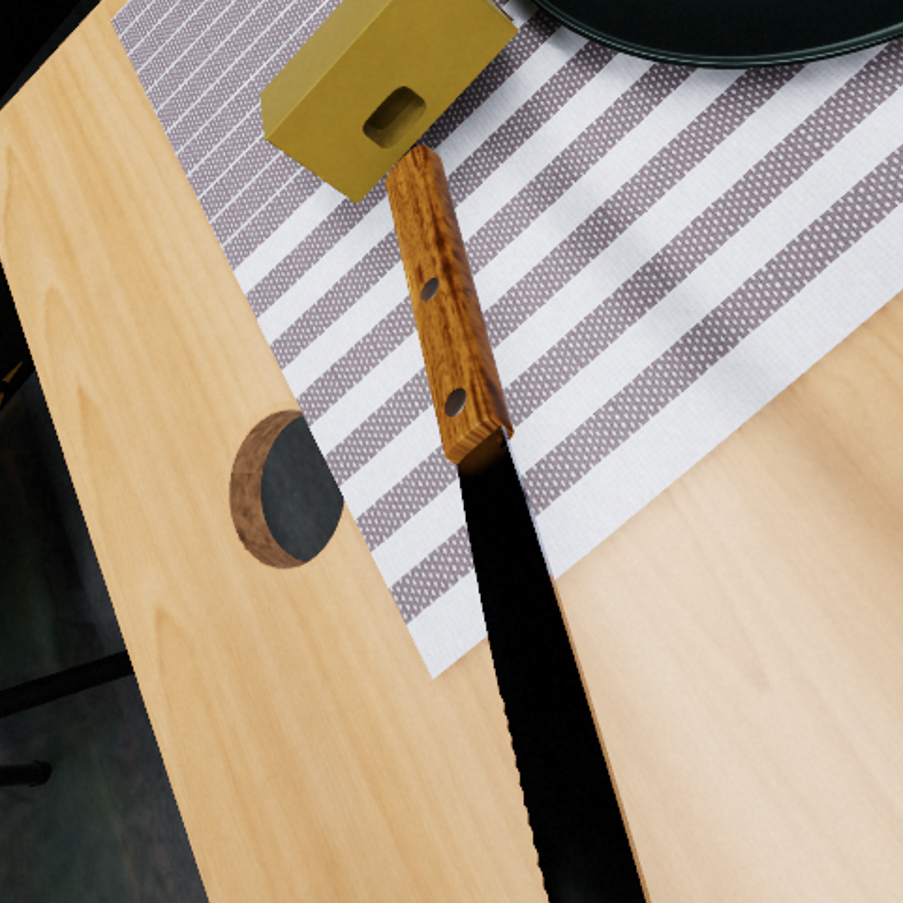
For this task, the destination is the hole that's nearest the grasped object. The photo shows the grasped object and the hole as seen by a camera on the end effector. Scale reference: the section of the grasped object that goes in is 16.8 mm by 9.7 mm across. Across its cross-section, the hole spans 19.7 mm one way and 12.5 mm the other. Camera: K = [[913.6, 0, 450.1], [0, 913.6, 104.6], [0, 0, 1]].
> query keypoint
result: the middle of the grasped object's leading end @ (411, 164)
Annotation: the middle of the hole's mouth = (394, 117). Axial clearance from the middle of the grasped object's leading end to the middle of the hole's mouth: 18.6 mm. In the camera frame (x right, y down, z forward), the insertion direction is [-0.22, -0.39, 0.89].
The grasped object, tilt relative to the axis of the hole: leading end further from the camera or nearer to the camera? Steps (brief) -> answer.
If it were straight, the grasped object would be seen about 29° from end-on
It's seen about 34° from end-on
Its back end leans 34 - 29 = 5° further from the camera, so its leading end points nearer to the camera
So: Nearer
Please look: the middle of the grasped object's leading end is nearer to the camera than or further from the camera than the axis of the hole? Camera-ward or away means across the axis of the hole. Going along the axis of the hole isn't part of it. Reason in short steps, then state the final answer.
Leading end at (411, 164), hole at (394, 117)
Gap along the axis ≈ 18.6 mm
Pushed straight in, it lands at (400, 137)
Its miss has a component of 19.9 px further from the camera
Scale that way ≈ 2.99 px/mm
Offset = 19.9 / 2.99 = 6.7 mm
So: Further
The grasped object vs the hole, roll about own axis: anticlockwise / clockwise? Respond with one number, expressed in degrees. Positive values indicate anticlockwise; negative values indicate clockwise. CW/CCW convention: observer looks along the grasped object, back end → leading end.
1
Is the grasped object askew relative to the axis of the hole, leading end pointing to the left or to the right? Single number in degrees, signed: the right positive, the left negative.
5
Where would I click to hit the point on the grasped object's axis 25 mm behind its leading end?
(424, 216)
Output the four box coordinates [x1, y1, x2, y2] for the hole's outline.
[363, 86, 426, 147]
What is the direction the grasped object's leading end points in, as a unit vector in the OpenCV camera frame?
[-0.18, -0.49, 0.86]
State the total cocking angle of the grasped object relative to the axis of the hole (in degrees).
7
